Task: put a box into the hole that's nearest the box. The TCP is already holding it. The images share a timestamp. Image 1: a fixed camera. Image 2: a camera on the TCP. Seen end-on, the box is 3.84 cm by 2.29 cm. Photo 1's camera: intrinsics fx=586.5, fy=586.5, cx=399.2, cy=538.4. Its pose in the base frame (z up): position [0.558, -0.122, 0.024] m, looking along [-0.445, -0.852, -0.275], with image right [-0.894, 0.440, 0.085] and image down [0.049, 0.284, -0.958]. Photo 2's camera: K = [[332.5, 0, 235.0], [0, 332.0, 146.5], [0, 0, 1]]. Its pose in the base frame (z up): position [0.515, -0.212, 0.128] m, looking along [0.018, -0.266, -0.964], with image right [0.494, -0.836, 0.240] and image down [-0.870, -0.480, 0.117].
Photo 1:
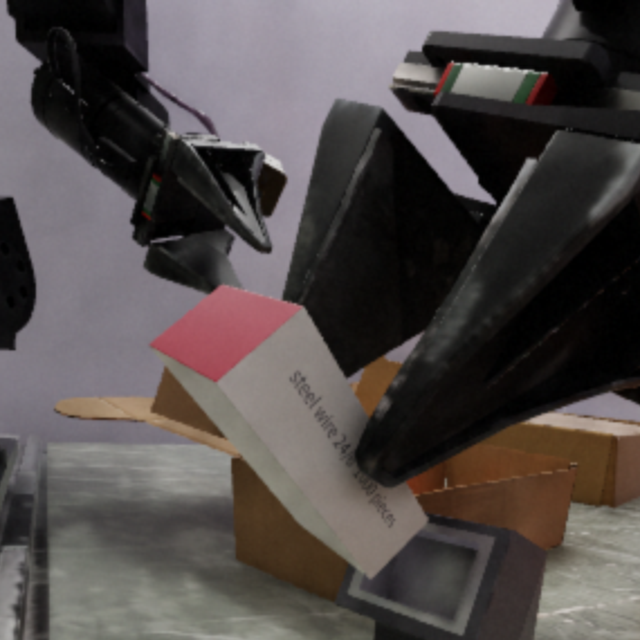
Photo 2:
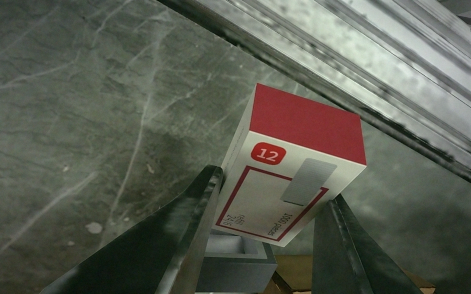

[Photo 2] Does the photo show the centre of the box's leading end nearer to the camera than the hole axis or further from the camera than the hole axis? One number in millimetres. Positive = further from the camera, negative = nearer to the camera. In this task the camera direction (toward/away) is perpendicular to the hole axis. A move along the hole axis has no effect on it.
-2.1
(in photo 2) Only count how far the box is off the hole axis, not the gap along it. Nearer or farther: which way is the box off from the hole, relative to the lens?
Nearer
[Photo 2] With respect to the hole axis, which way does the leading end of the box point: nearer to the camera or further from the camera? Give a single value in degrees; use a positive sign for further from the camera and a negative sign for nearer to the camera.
+20
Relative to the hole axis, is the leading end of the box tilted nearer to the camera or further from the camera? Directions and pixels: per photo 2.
Further
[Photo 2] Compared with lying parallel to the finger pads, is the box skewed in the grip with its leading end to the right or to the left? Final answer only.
Left
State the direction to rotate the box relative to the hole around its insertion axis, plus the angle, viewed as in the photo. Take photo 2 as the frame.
counterclockwise, 14°
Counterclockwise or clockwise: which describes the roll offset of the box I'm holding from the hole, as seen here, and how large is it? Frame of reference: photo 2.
Clockwise, 14°.
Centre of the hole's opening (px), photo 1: x=415, y=567
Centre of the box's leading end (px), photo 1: x=360, y=522
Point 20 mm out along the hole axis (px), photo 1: x=373, y=549
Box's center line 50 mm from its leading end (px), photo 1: x=265, y=391
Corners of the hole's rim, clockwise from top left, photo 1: x=383, y=521, x=480, y=543, x=453, y=622, x=358, y=589
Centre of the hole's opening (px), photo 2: x=217, y=234
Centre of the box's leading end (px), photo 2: x=247, y=215
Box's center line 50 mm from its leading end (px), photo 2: x=288, y=154
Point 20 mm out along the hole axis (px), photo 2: x=228, y=205
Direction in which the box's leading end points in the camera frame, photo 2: [-0.27, 0.60, 0.76]
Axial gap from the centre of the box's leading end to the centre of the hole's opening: 20.6 mm
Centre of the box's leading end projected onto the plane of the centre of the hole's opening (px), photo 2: x=234, y=244
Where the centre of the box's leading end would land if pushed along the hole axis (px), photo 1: x=402, y=543
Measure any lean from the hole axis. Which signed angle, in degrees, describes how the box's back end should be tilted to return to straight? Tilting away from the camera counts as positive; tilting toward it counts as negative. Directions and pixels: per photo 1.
+2°
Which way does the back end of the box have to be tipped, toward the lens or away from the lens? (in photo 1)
Away from the lens
